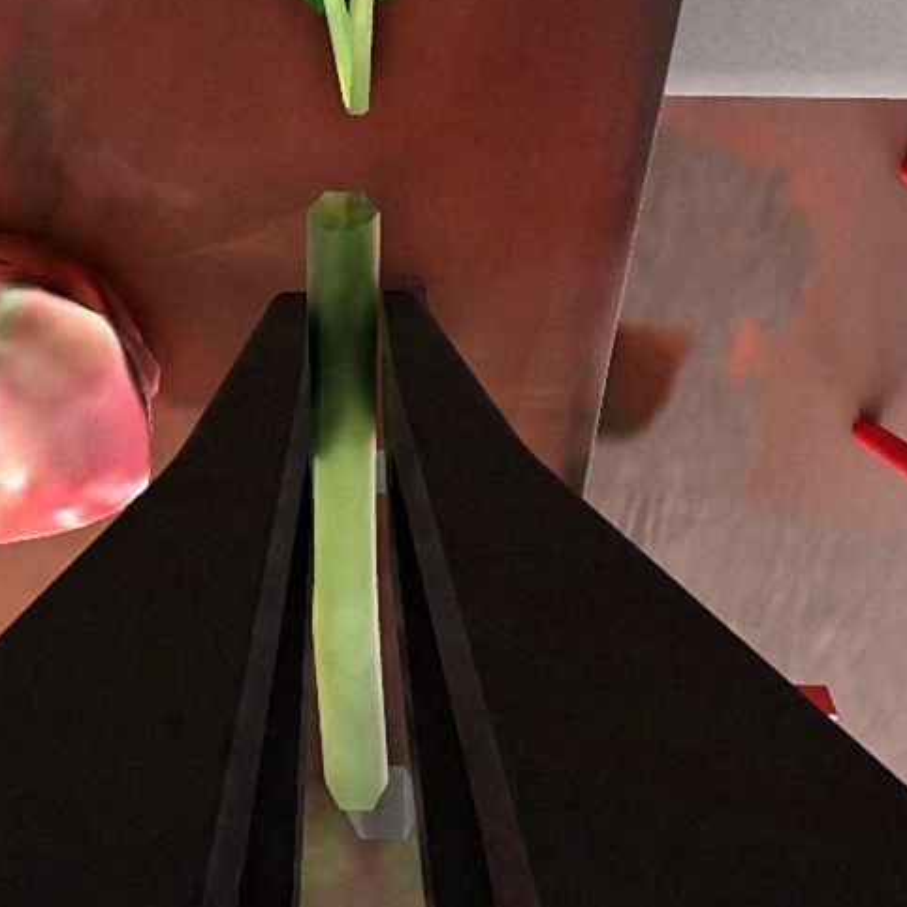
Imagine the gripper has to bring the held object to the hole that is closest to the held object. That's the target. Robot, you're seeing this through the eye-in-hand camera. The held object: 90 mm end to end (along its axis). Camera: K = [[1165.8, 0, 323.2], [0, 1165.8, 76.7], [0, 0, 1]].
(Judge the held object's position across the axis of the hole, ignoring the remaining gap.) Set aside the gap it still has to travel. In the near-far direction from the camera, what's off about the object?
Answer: It's too near the camera.
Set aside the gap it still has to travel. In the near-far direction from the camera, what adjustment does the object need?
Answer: Move it farther from the camera.
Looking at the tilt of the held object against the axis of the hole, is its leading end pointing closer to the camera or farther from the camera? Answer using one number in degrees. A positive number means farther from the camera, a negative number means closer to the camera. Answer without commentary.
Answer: +1
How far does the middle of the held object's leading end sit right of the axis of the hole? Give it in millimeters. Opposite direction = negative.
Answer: -3
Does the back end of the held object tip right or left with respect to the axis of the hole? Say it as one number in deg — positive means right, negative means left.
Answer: 0
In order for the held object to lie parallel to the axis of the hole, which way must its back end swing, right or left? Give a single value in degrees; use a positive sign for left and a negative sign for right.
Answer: 0
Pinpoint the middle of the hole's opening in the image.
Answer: (382, 801)
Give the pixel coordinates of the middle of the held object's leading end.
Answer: (356, 781)
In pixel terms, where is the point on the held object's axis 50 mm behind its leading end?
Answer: (349, 517)
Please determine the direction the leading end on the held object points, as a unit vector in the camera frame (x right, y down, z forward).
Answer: [0.03, 0.86, 0.51]
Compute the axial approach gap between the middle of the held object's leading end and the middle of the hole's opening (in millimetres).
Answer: 8 mm
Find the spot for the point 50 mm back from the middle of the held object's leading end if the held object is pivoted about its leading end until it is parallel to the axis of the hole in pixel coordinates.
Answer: (346, 512)
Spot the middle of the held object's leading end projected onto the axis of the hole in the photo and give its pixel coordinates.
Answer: (382, 768)
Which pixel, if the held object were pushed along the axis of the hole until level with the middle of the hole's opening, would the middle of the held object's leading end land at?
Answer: (357, 814)
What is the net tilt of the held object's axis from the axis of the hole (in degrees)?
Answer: 1°
